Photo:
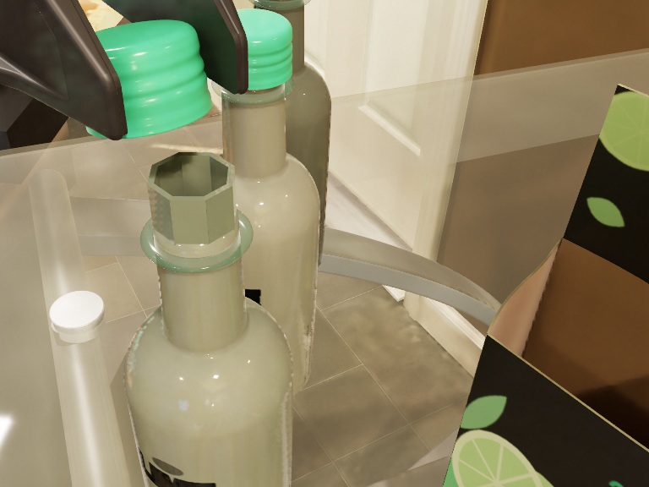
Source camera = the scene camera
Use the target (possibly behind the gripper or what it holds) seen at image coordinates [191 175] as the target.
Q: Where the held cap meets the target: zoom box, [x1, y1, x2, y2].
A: [0, 0, 330, 330]
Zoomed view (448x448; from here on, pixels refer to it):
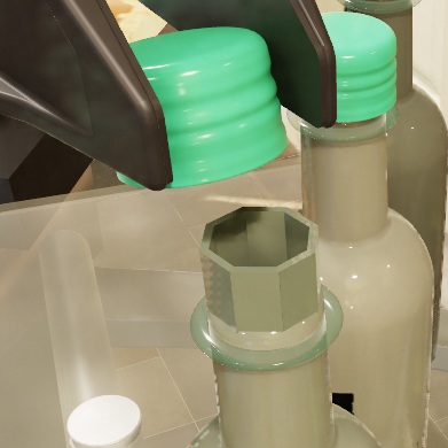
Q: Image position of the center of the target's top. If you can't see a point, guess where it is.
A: [259, 238]
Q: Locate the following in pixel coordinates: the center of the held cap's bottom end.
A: [204, 157]
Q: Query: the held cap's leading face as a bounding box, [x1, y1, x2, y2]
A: [117, 129, 288, 190]
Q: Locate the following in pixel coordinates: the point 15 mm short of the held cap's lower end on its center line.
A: [178, 57]
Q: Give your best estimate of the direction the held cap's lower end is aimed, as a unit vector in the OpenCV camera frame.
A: [0.12, 0.86, 0.49]
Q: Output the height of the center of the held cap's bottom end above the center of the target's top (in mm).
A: 18.4 mm
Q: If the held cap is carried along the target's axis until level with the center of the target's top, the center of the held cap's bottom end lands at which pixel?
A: [217, 257]
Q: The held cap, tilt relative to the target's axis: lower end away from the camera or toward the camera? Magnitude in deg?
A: Toward, 13 degrees
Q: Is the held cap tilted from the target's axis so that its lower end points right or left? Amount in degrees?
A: Right, 7 degrees
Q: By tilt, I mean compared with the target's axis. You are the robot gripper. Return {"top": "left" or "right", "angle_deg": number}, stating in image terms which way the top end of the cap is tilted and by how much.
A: {"top": "left", "angle_deg": 7}
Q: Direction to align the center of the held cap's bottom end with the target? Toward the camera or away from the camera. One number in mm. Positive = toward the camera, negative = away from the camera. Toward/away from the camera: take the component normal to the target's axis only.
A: -4.4
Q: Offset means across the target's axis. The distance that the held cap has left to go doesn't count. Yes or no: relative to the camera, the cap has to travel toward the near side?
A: No
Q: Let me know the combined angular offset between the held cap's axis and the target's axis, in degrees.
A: 14 degrees
